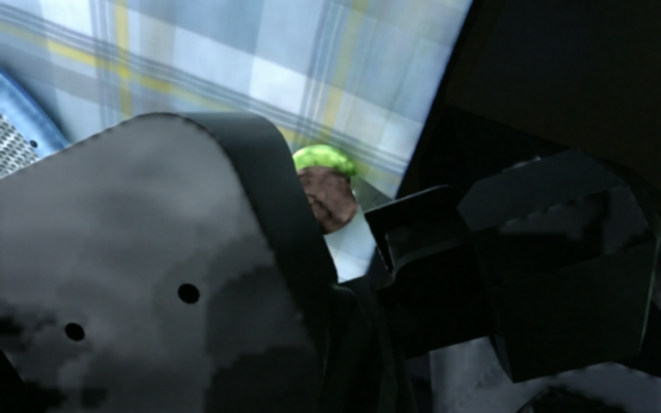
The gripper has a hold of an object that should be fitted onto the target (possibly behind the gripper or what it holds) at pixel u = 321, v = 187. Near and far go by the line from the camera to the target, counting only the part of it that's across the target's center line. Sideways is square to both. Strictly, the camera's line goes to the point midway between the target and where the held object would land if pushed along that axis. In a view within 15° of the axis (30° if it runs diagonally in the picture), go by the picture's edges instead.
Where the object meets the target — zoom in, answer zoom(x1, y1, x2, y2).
zoom(250, 130, 400, 280)
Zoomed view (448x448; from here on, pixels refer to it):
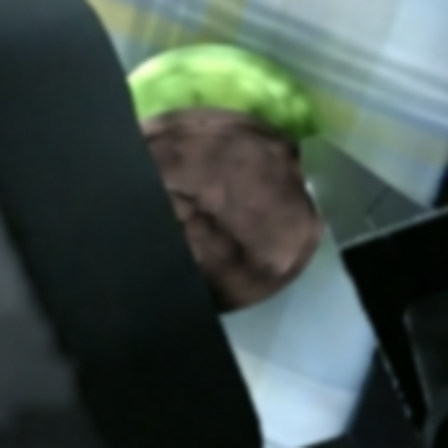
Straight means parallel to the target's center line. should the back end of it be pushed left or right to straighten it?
left
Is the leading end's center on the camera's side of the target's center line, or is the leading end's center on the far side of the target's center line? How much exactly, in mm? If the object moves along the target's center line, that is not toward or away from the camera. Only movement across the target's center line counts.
Far side, 4.0 mm
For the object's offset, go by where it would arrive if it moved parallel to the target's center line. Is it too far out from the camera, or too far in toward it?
Too far out from the camera, 4.0 mm.
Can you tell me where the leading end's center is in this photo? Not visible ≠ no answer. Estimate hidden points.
[201, 207]
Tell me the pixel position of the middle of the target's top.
[212, 172]
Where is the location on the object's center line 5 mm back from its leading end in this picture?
[200, 222]
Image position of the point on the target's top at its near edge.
[257, 69]
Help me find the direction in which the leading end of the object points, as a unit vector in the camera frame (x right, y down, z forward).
[-0.01, -0.53, 0.85]
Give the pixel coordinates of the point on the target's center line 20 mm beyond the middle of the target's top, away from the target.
[187, 228]
